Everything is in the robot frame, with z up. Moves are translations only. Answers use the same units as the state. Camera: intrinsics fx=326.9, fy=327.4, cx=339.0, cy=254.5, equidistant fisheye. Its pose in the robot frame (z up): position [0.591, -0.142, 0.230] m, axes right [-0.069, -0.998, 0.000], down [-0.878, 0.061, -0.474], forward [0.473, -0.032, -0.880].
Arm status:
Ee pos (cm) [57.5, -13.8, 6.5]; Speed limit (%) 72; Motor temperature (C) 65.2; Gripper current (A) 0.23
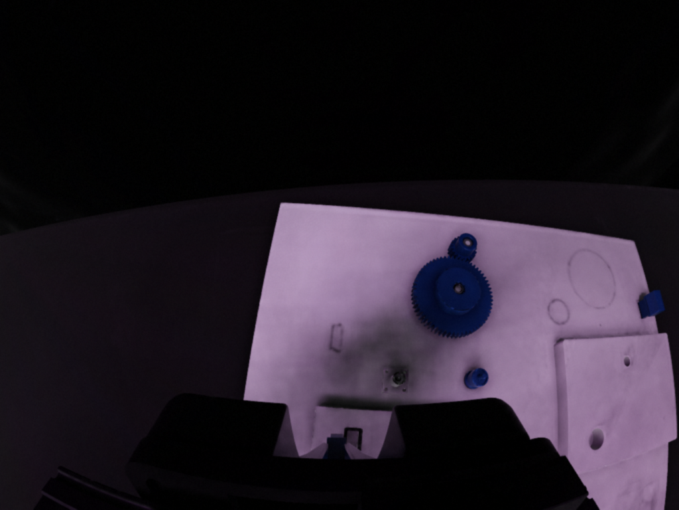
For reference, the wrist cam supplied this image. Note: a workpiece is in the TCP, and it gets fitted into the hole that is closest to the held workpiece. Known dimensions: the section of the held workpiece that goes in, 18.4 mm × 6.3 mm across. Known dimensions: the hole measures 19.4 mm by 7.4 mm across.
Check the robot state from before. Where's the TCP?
[57.5, -13.8, 6.5]
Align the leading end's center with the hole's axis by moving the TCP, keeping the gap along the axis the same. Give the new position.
[57.4, -14.7, 6.5]
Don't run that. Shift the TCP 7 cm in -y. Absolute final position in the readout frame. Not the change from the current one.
[57.5, -20.8, 6.5]
